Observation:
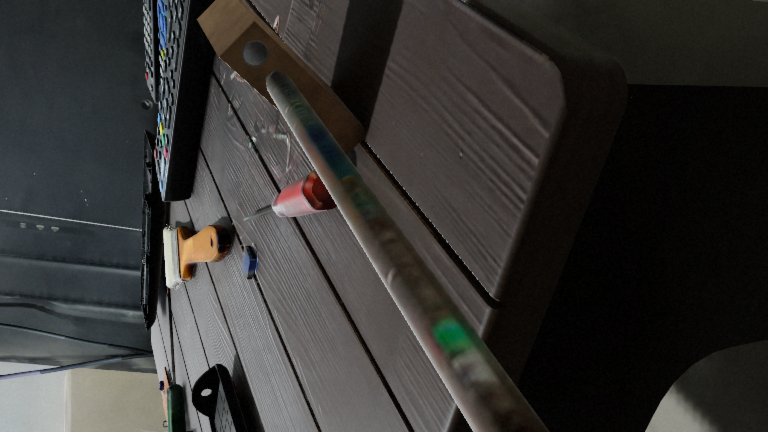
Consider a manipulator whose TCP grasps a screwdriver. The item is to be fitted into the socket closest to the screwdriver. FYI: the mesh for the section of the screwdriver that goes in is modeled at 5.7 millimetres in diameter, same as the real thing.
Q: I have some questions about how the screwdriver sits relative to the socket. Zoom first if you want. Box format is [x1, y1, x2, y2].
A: [180, 0, 360, 180]
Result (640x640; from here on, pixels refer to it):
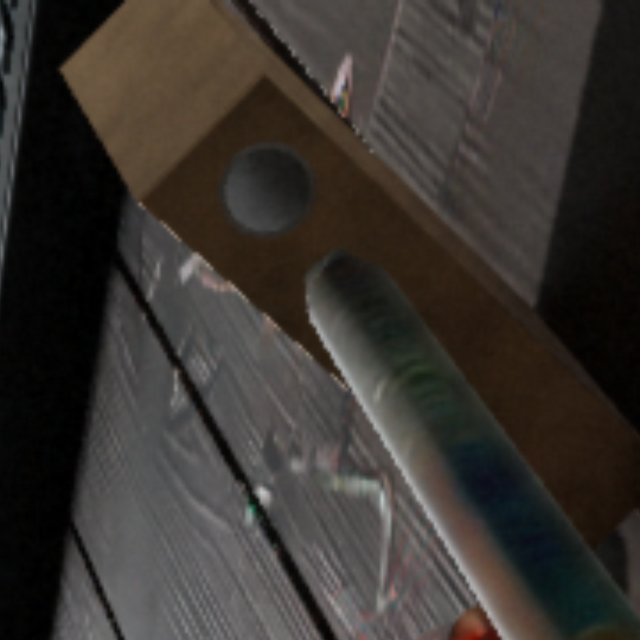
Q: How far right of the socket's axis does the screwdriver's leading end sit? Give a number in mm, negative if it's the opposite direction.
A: -4.0
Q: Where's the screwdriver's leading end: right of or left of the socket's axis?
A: left
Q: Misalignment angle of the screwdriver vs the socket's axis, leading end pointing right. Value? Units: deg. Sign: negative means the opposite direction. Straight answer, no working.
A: 4
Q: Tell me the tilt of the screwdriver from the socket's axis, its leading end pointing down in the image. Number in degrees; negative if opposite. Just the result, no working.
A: 7
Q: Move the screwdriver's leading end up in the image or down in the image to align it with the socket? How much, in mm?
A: down, 8.4 mm
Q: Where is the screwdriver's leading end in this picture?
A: x=325, y=261
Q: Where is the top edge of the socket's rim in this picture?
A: x=263, y=148
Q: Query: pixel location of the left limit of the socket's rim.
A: x=225, y=196
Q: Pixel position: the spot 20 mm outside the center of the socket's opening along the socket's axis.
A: x=335, y=287
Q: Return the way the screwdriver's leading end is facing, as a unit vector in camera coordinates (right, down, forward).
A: [-0.30, -0.42, 0.86]
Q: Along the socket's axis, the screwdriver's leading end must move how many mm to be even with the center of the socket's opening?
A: 35.0 mm
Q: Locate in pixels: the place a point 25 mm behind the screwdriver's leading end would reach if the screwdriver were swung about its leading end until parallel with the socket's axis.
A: x=437, y=420
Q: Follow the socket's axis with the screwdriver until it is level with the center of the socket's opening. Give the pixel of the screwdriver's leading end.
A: x=205, y=91
